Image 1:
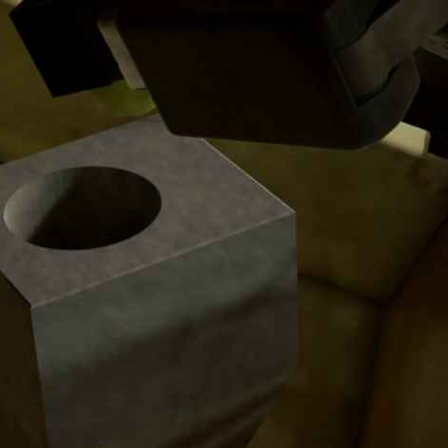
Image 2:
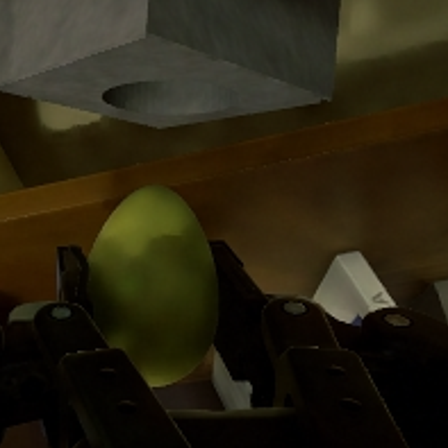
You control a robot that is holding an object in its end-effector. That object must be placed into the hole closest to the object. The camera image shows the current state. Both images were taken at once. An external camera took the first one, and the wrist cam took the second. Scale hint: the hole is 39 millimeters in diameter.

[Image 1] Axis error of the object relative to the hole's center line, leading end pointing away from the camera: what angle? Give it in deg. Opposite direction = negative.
1
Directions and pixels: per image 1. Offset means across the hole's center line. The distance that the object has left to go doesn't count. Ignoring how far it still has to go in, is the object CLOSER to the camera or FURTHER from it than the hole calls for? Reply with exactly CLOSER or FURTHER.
CLOSER
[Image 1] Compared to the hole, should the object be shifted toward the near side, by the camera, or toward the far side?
Toward the far side, 2.6 mm.
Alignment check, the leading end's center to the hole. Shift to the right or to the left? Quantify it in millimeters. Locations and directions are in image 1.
Left, 14.4 mm
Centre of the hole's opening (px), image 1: (82, 206)
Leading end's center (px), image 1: (133, 111)
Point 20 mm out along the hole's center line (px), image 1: (75, 135)
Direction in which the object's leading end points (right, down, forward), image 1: [0.08, 0.82, 0.57]
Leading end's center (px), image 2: (155, 185)
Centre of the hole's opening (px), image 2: (169, 99)
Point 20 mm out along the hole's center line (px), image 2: (164, 168)
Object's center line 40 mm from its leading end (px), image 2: (145, 333)
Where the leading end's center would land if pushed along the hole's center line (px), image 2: (162, 85)
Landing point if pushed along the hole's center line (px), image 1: (141, 206)
